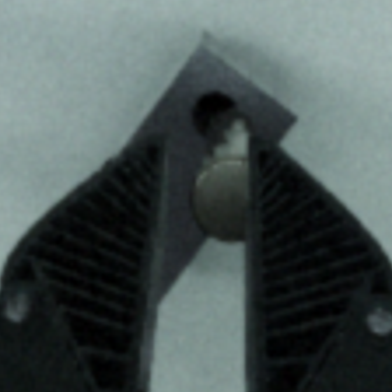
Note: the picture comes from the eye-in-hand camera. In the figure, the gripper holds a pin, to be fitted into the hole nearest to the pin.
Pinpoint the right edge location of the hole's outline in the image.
[239, 115]

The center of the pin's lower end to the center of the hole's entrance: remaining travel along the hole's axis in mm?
Can't tell exactly from nearly end-on: roughly 0 to 25 mm. A side view would help.

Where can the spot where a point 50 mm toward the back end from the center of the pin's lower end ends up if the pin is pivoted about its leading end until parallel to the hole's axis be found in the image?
[232, 184]

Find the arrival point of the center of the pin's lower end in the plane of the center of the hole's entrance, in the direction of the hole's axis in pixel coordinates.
[231, 122]

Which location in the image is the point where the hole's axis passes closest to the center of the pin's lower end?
[214, 125]

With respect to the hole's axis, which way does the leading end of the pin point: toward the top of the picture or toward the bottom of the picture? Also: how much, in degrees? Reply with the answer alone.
down, 0.4 degrees

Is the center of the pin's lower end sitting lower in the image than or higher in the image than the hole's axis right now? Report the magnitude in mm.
lower, 2 mm

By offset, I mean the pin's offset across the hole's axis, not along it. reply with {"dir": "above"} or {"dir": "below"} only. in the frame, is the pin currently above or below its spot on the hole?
{"dir": "below"}

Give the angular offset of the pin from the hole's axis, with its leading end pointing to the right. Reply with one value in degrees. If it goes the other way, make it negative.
-0.1

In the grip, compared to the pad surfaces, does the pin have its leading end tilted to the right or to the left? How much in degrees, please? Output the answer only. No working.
right, 0.3 degrees

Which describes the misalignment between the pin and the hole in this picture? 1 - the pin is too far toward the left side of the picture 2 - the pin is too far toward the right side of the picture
2
